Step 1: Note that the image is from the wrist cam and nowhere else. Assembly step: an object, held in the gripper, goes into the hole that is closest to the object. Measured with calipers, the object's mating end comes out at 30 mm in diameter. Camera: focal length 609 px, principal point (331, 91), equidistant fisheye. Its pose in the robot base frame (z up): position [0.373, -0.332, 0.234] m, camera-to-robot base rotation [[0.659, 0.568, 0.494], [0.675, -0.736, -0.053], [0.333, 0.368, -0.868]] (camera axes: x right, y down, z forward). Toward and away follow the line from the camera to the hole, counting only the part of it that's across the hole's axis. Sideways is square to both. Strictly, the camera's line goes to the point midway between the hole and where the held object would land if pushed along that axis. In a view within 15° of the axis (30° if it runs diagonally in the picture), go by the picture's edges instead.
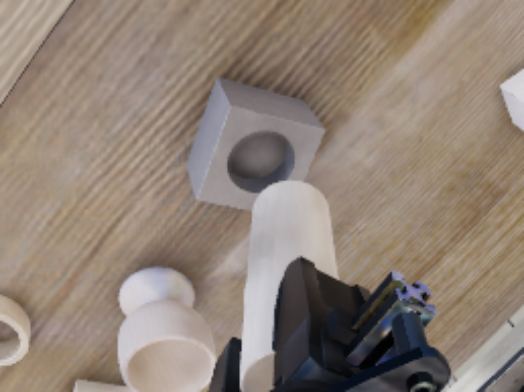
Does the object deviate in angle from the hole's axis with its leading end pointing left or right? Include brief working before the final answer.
Leading end at (290, 214)
30 mm back along its center line: (292, 257)
If it were straight, that would be at (314, 259)
The difference has a component of 19.4 px left
At about 2.85 px/mm, that's 19.4 / 2.85 = 6.8 mm
Its rear end leans asin(6.8 / 30) = 13° that way, so its leading end points right
=> right

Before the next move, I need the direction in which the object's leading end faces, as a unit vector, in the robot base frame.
[0.23, 0.15, -0.96]

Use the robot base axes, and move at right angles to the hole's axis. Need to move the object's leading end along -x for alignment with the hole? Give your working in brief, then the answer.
Move right ≈ -1.1 mm, along [0.41, 0.91, 0.00]
Move farther from the camera ≈ -3.6 mm, along [0.91, -0.41, 0.00]
x: -1.1 × 0.41 + -3.6 × 0.91 = -3.7 mm
=> yes

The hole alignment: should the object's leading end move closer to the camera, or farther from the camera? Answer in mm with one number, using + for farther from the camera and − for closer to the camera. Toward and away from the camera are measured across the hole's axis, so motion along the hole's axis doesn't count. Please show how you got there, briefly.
Leading end at (290, 214), hole at (261, 162)
Gap along the axis ≈ 38.3 mm
Pushed straight in, it lands at (266, 167)
Its miss has a component of 7.0 px farther from the camera
Scale that way ≈ 1.92 px/mm
Offset = 7.0 / 1.92 = 3.6 mm
=> -3.6

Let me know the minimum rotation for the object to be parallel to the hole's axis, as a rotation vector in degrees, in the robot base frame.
[-8, 13, 0]

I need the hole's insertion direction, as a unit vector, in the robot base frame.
[0.00, 0.00, -1.00]

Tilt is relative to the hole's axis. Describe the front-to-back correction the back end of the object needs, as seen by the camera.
Leaning away from the camera

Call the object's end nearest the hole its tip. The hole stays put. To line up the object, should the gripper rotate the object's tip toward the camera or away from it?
Rotate the tip 9° toward the camera.
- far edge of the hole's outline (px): (274, 188)
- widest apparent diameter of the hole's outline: 70 px
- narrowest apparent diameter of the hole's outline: 60 px
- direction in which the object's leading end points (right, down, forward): [-0.07, -0.33, 0.94]
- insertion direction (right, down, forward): [-0.33, -0.37, 0.87]
